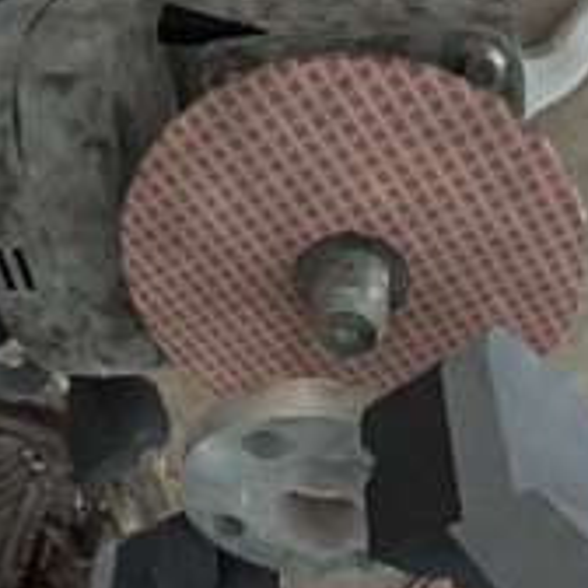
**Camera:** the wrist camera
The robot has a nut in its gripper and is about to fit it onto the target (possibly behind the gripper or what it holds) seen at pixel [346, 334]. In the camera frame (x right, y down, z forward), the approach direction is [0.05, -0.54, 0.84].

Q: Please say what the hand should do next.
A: Move the nut 1.6 mm right and 3.7 mm closer to the camera. Then push it straight on.
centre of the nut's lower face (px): [321, 471]
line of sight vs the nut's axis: 53°
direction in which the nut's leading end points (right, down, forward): [0.05, -0.55, 0.83]
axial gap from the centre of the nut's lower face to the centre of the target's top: 18.8 mm
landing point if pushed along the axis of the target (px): [332, 355]
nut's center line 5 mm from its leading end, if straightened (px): [317, 508]
